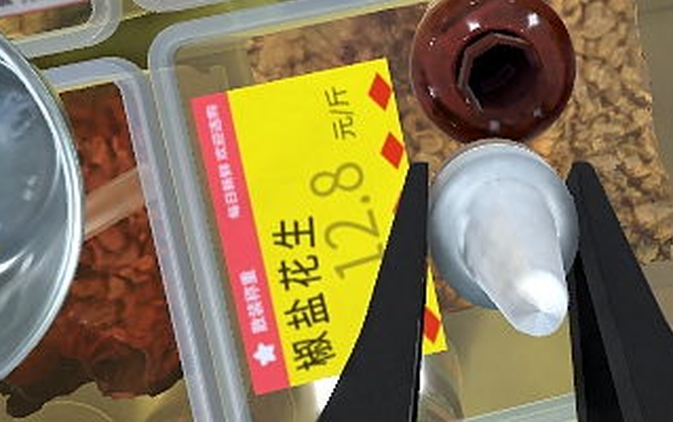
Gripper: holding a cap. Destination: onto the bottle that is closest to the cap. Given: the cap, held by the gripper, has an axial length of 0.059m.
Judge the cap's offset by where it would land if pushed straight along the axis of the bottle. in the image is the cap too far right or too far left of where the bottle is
too far left
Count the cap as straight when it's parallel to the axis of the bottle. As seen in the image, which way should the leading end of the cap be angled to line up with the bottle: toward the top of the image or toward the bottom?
top
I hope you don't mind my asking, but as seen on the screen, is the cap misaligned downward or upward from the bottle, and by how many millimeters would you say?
Downward, 20.9 mm
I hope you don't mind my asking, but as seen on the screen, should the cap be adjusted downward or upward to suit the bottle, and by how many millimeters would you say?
Upward, 20.9 mm
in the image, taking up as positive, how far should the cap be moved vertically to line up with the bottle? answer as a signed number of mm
+20.9 mm
